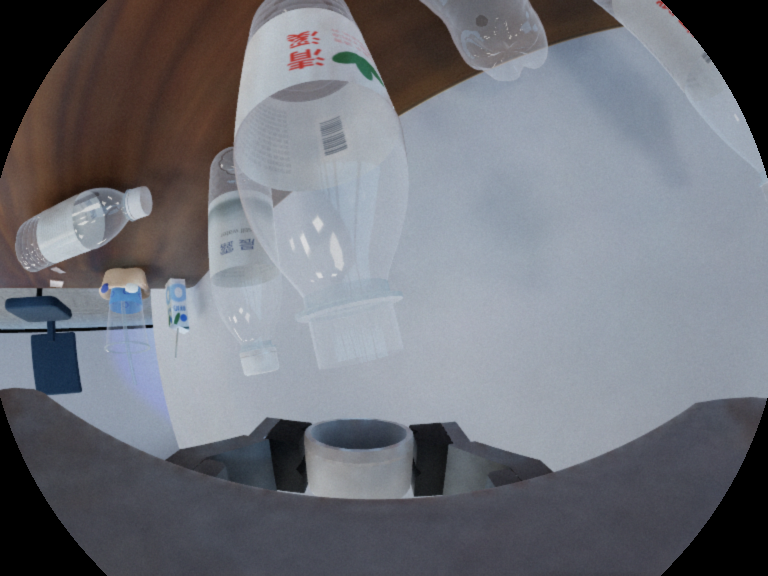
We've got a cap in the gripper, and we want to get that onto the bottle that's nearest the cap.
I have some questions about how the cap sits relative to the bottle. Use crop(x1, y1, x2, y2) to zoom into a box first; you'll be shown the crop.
crop(210, 210, 540, 540)
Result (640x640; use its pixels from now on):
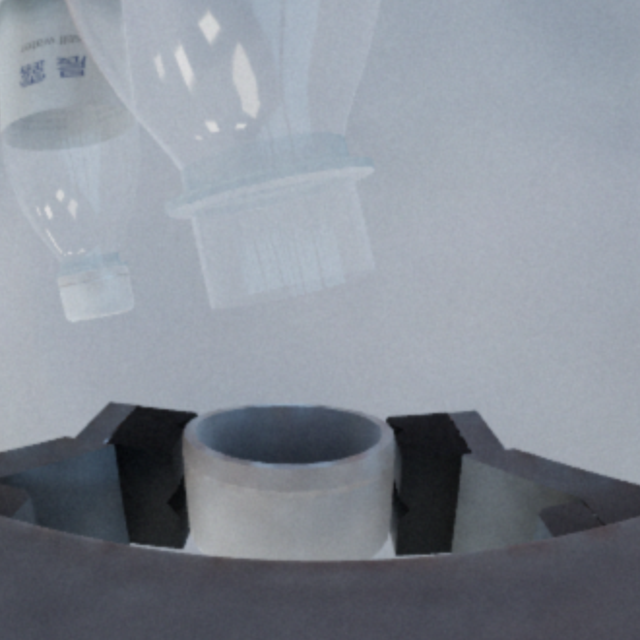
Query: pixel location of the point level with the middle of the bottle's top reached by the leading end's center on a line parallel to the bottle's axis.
x=232, y=203
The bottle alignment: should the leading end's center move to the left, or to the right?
right
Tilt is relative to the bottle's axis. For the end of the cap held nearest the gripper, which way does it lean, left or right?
left
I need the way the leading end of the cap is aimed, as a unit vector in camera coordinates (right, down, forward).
[0.01, -0.98, 0.20]
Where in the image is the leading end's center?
x=288, y=430
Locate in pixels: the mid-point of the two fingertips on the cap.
x=292, y=450
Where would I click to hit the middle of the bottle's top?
x=272, y=198
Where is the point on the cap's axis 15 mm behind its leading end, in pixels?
x=289, y=517
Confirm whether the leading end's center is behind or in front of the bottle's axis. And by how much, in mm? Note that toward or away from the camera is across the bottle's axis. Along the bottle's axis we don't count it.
Can't tell exactly from this view: somewhere between 7 mm in front and 5 mm behind. I'd look again from closer, or from another side.
